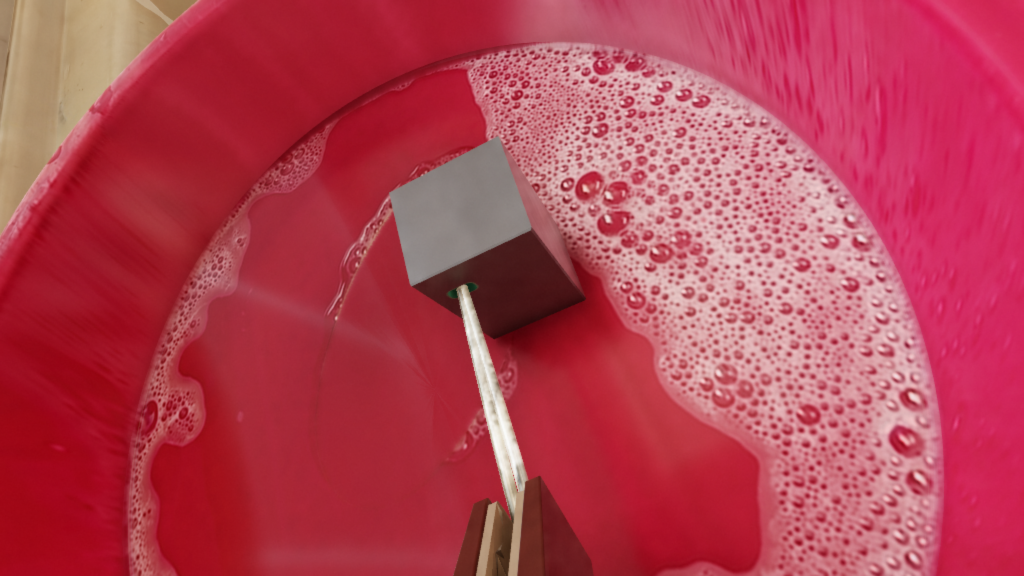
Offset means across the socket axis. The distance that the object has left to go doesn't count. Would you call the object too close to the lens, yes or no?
Yes
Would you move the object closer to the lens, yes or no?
No
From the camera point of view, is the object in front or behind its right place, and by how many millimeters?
In front, 6.4 mm
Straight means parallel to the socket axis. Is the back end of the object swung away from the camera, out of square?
No
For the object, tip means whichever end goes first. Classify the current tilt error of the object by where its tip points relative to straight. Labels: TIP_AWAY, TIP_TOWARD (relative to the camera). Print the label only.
TIP_AWAY
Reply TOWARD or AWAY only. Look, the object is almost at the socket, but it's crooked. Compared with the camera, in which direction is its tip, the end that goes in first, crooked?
AWAY
